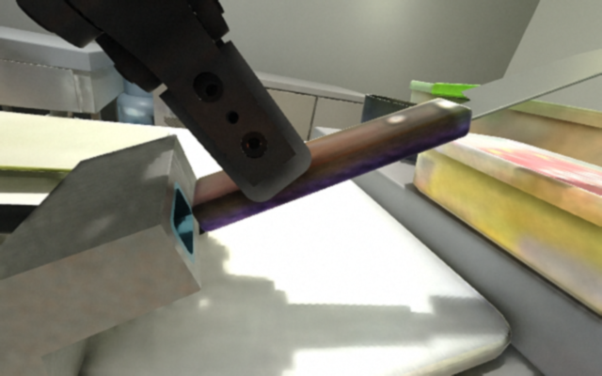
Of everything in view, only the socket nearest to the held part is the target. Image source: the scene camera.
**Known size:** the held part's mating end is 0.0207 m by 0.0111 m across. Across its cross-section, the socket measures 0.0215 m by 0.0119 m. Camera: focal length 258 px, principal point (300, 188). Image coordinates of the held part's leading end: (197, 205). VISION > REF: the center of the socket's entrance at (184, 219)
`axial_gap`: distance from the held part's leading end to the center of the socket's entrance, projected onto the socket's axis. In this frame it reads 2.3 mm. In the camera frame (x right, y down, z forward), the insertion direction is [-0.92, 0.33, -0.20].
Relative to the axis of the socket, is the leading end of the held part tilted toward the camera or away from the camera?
Away
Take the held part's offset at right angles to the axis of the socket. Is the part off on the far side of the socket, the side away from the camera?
Yes
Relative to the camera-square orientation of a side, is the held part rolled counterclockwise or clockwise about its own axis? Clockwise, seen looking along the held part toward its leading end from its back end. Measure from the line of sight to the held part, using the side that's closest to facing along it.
Counterclockwise
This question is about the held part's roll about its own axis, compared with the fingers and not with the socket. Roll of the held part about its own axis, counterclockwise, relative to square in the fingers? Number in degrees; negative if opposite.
19.5
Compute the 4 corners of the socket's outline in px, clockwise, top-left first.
(177, 184), (192, 214), (192, 259), (172, 225)
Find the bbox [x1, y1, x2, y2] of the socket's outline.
[172, 184, 192, 259]
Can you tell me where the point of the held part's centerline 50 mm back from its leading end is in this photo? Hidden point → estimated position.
(335, 156)
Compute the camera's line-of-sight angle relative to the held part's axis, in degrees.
73.4°
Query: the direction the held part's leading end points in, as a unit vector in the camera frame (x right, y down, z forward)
[-0.94, 0.34, -0.09]
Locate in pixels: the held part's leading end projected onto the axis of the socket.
(192, 216)
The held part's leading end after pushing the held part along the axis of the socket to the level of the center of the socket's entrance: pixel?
(190, 207)
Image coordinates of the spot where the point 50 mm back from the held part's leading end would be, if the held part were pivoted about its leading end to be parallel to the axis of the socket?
(331, 159)
